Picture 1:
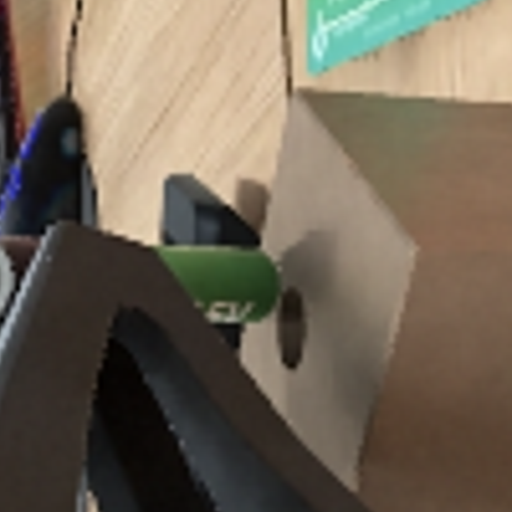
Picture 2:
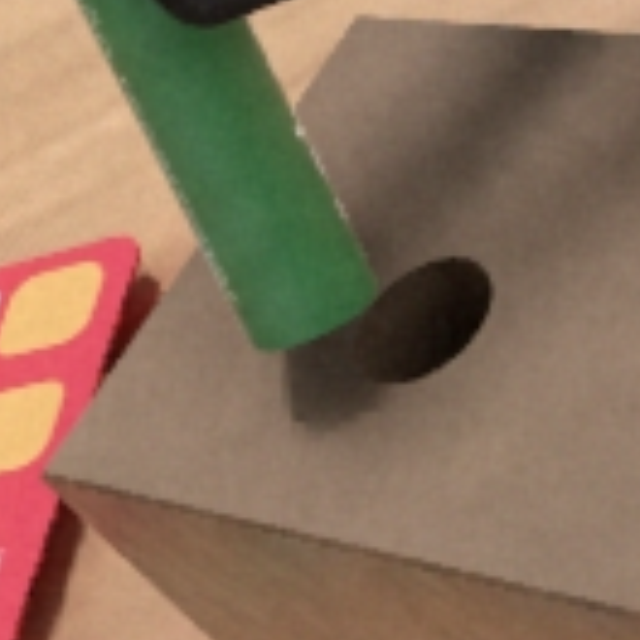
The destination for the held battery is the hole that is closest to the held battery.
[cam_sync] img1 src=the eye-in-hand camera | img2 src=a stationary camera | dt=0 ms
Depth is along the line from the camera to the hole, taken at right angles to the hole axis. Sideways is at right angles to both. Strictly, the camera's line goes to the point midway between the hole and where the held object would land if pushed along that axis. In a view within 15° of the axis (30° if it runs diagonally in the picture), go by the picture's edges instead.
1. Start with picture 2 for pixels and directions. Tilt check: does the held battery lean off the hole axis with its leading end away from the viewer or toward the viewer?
Toward
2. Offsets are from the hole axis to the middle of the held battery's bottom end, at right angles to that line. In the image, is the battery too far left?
Yes
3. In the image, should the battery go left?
No
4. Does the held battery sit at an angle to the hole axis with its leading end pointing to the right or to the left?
Left
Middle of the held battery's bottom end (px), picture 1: (256, 286)
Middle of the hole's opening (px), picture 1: (291, 329)
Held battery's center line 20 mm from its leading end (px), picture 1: (146, 283)
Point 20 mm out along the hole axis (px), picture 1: (152, 325)
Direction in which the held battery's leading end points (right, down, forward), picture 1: [0.78, 0.09, 0.62]
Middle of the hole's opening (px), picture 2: (422, 320)
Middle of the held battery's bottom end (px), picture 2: (318, 321)
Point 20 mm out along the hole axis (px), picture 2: (271, 142)
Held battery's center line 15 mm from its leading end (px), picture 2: (226, 136)
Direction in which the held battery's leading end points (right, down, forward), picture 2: [0.39, 0.87, 0.31]
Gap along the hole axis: 4.7 mm
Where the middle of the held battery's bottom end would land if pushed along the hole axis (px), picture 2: (352, 359)
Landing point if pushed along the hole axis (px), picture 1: (288, 287)
